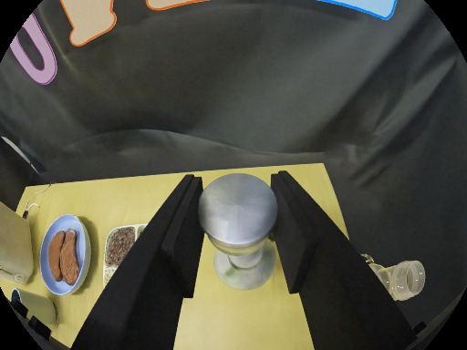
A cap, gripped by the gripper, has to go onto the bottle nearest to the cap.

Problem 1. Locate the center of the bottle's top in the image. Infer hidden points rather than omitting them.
[245, 246]
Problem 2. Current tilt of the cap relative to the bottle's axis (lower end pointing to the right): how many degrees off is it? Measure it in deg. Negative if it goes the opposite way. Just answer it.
-1
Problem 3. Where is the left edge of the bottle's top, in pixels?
[226, 246]
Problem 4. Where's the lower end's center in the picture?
[238, 225]
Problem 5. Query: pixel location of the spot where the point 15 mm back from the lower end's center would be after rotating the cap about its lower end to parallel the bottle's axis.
[237, 212]
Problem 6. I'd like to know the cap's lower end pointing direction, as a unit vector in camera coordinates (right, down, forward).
[0.03, 0.58, 0.82]
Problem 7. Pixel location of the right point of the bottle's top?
[264, 245]
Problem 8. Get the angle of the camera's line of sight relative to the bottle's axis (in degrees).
13
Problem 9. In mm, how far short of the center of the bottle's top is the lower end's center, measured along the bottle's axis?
Hard to tell from nearly end-on: about 43 to 57 mm. A look from the side would settle it.
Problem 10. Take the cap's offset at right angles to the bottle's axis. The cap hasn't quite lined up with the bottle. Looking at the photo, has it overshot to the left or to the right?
It has overshot to the left.
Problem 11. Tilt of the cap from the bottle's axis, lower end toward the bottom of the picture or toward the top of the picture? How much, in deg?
1° up
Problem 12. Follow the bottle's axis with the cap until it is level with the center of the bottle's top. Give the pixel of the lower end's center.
[240, 248]
